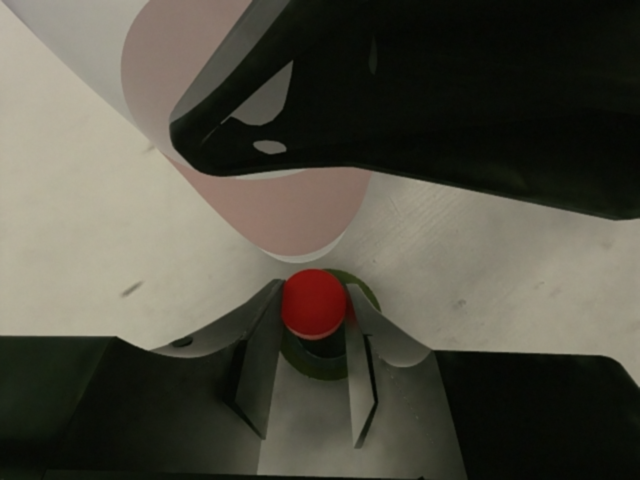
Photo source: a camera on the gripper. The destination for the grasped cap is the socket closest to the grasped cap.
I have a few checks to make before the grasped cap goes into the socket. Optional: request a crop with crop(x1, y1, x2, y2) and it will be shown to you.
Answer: crop(230, 230, 440, 440)
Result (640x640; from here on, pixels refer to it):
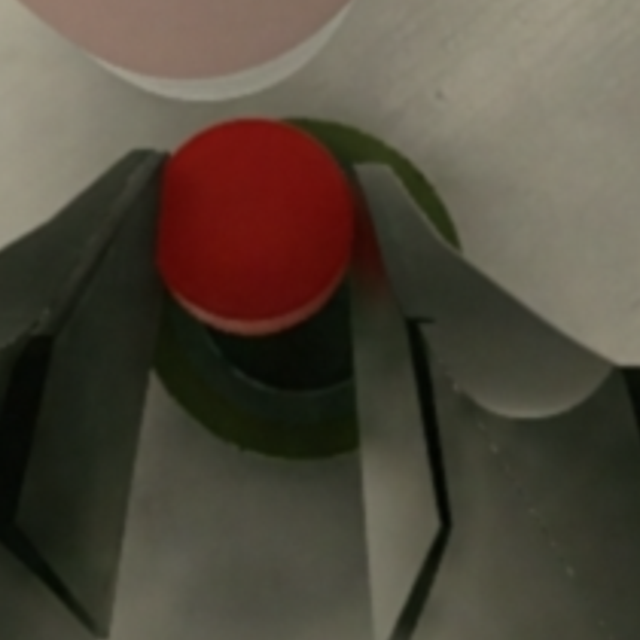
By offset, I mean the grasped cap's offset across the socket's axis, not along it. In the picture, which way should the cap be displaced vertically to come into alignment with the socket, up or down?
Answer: Down
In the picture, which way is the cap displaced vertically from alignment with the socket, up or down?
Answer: Up
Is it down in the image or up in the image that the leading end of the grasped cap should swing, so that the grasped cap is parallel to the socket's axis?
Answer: Up
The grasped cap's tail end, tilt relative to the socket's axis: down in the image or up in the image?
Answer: Up
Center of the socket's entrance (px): [299, 282]
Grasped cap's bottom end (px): [253, 231]
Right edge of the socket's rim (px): [406, 282]
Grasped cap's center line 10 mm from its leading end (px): [250, 215]
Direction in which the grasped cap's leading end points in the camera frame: [0.02, 0.43, 0.90]
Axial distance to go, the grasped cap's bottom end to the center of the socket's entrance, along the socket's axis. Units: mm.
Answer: Hard to tell from nearly end-on: probably 0 to 16 mm. A look from the side would settle it.
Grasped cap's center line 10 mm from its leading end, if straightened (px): [249, 228]
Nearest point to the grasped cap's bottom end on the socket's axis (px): [299, 282]
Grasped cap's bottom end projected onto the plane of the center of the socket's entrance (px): [254, 232]
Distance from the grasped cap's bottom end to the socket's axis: 10.7 mm
